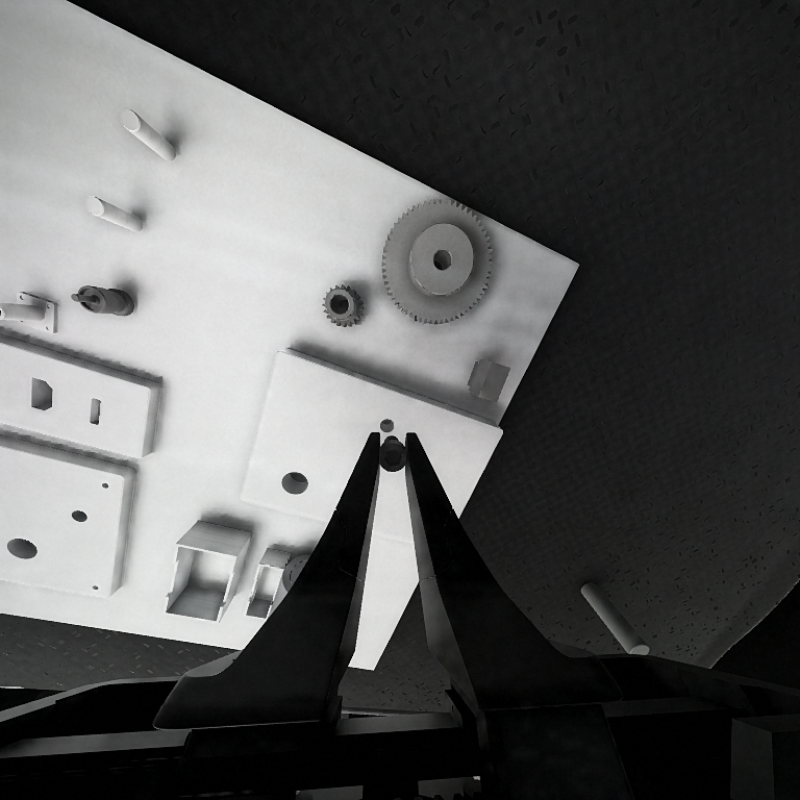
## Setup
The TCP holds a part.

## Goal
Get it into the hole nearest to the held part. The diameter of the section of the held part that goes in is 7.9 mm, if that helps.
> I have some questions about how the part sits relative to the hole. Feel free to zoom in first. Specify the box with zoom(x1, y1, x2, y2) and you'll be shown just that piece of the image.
zoom(340, 400, 450, 510)
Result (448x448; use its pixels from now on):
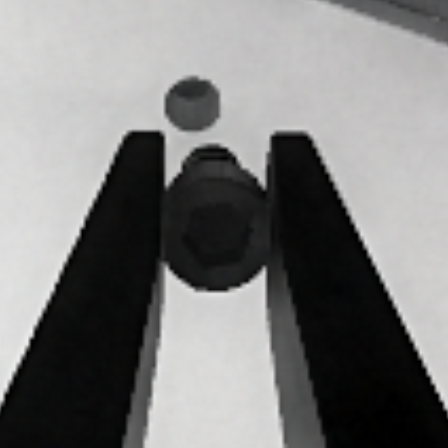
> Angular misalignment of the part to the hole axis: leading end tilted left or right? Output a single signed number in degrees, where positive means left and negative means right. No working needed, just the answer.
0
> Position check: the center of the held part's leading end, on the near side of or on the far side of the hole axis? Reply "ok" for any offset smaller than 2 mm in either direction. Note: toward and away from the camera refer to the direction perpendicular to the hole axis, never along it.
ok
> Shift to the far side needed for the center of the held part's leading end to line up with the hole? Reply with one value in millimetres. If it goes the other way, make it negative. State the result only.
0.3
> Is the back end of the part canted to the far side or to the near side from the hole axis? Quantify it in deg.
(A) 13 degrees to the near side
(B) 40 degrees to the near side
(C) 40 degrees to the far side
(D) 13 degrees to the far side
A
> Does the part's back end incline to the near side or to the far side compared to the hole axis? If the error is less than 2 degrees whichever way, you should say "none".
near side
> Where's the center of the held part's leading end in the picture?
(210, 172)
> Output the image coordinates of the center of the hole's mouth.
(193, 105)
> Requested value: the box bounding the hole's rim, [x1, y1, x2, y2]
[164, 78, 222, 131]
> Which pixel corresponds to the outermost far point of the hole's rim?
(195, 131)
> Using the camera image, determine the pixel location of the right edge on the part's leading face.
(240, 170)
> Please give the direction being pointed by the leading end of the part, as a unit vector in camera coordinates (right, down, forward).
[-0.06, -0.05, 1.00]
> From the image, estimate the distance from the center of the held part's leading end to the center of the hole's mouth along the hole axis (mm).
25.3
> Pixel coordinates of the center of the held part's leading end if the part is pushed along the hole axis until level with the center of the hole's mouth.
(204, 102)
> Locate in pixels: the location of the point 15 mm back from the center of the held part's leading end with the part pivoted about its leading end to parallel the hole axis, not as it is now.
(215, 228)
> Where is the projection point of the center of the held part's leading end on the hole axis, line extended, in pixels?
(198, 176)
